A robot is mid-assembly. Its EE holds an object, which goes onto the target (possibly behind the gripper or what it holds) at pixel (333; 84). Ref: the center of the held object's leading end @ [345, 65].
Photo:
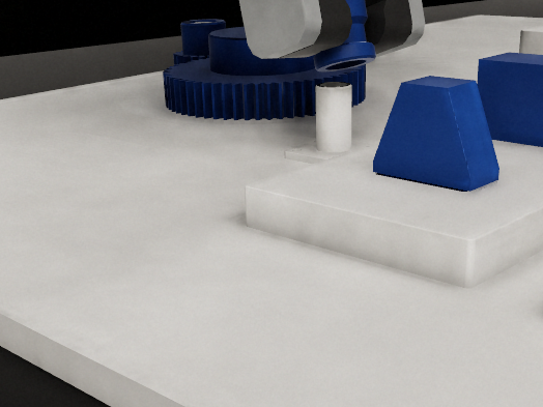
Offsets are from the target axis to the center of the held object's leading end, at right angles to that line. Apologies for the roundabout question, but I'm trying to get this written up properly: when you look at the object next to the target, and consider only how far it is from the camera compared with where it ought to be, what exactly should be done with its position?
Move it farther from the camera

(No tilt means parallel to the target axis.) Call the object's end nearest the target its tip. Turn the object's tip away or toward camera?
away

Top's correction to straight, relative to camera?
17° toward the camera.

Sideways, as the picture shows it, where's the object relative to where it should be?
Too far right

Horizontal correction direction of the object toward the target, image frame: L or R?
L

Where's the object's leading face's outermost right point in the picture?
[376, 59]

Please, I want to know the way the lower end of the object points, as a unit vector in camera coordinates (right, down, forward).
[0.18, 0.97, 0.14]

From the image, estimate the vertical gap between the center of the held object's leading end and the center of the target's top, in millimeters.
4.9 mm

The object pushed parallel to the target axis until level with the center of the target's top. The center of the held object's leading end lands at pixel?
[345, 87]

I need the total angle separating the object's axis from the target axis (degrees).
19°
